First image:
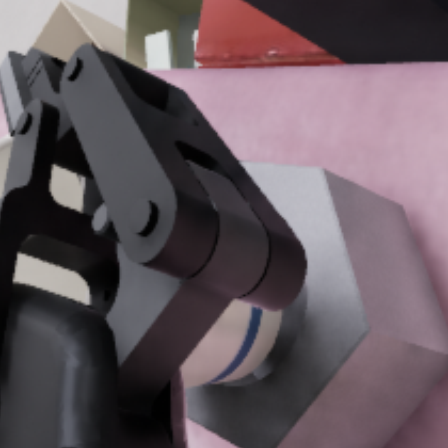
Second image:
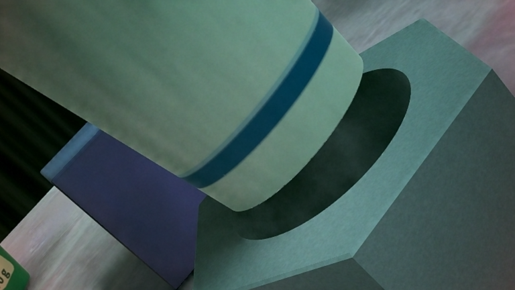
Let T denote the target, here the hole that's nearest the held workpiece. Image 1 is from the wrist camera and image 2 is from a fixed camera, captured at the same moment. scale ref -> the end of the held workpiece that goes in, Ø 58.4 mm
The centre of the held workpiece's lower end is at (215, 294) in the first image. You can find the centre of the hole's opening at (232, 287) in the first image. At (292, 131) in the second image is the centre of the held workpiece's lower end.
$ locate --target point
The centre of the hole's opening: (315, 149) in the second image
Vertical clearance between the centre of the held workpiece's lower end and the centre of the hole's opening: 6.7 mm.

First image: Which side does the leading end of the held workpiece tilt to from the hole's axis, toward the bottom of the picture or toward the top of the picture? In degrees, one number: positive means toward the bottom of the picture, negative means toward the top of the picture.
-6

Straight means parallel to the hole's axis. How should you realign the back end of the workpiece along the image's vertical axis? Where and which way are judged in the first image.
Tilt it up
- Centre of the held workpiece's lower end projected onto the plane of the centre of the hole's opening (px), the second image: (309, 148)
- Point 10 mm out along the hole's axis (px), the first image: (211, 281)

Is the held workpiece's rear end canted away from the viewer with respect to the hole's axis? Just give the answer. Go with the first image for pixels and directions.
No

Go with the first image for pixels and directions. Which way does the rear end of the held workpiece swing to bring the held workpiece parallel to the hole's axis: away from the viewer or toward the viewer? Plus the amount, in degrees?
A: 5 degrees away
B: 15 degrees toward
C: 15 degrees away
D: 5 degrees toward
A
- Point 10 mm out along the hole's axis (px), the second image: (290, 123)
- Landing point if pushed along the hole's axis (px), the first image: (229, 298)
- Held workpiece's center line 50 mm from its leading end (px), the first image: (101, 278)

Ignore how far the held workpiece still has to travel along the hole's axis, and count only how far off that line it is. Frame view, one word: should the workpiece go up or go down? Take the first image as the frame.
up

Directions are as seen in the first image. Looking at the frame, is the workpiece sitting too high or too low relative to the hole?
Too low

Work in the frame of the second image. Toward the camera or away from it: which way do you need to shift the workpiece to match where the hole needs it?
Toward

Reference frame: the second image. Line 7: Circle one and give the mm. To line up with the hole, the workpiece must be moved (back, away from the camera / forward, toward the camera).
Forward, toward the camera, 3.4 mm

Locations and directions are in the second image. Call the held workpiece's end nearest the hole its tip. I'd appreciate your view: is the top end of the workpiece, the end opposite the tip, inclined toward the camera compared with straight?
No

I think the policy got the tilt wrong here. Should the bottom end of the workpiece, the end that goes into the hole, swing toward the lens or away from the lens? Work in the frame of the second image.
away

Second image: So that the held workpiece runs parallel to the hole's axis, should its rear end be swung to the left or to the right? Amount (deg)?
Right, 6 degrees

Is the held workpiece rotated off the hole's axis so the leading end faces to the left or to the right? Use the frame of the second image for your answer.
Right

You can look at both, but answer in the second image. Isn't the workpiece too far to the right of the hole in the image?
No
